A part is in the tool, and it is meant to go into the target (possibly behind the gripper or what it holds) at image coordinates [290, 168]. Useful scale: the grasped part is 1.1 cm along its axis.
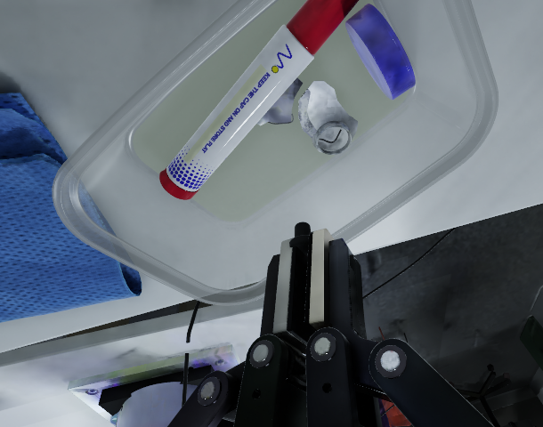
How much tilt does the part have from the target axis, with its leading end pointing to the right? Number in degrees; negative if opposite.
9
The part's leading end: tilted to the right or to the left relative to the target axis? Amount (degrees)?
9° right
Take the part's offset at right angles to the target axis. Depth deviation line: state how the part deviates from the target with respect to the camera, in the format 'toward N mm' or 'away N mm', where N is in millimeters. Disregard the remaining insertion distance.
away 11 mm
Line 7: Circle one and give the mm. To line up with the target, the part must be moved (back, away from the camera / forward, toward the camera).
Forward, toward the camera, 11 mm
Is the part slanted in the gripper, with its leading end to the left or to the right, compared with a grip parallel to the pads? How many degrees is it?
3° left
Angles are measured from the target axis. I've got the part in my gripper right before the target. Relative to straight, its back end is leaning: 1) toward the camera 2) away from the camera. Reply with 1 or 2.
2
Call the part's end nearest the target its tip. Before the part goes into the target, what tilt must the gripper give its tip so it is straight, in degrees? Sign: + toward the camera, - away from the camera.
-11°
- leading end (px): x=302, y=225
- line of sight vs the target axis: 32°
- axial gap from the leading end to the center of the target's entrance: 23 mm
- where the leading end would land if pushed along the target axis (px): x=293, y=190
